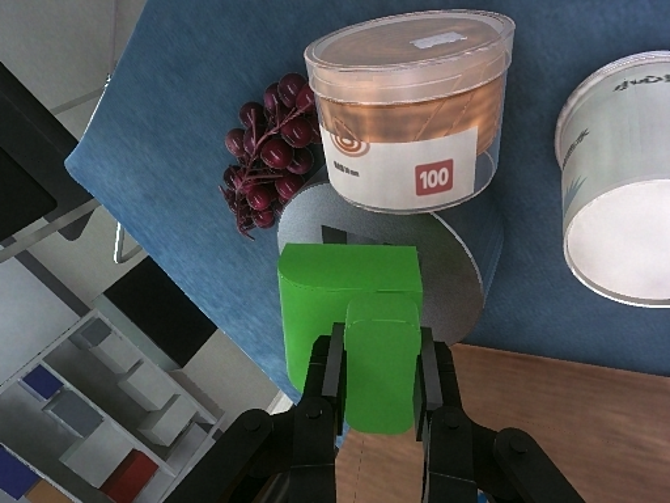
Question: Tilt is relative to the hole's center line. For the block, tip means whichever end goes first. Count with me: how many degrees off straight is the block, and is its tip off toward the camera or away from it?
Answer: 22 degrees, away from the camera.
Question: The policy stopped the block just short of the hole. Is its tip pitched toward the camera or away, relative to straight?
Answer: Its tip is pitched away from the camera.
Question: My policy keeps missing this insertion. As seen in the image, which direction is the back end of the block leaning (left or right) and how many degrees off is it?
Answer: Right, 14 degrees
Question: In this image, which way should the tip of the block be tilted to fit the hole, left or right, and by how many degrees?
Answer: Right, 14 degrees
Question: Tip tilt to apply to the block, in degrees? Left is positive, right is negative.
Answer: -14°
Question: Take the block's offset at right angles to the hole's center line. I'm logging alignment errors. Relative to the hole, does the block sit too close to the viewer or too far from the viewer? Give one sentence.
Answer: It sits too close to the viewer.
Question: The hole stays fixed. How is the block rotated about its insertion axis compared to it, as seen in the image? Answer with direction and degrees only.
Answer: counterclockwise 2 degrees
